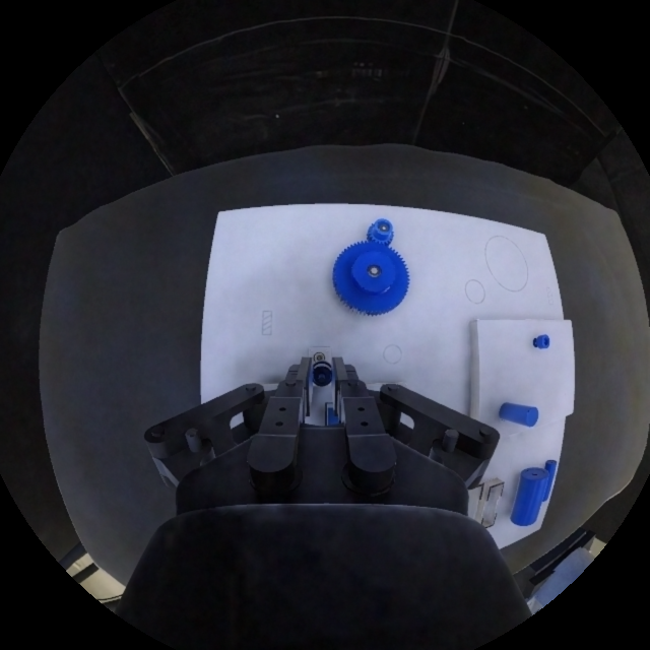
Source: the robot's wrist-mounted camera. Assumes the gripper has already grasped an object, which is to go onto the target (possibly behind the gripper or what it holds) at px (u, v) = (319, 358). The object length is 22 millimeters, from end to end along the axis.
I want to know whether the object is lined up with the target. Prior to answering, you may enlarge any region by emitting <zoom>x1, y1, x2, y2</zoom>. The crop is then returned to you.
<zoom>270, 330, 380, 440</zoom>
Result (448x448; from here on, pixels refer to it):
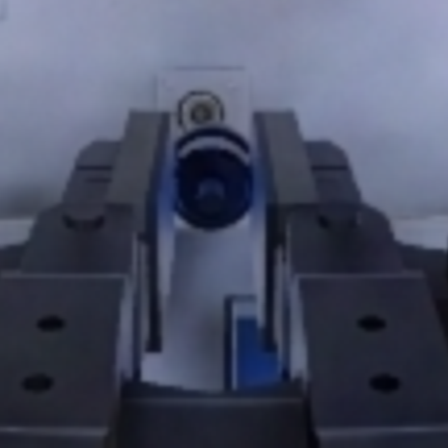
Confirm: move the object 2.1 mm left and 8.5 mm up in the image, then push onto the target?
No. Tilt the object's rear end 13.2° up in the image, pivoting on its leading end. Then make that move, and push it straight on.
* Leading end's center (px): (212, 164)
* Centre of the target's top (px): (200, 114)
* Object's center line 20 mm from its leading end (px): (210, 198)
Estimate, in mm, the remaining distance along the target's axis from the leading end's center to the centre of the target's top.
Unclear from nearly end-on: about 1 to 19 mm. A side view would settle it.
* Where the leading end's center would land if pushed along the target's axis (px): (212, 163)
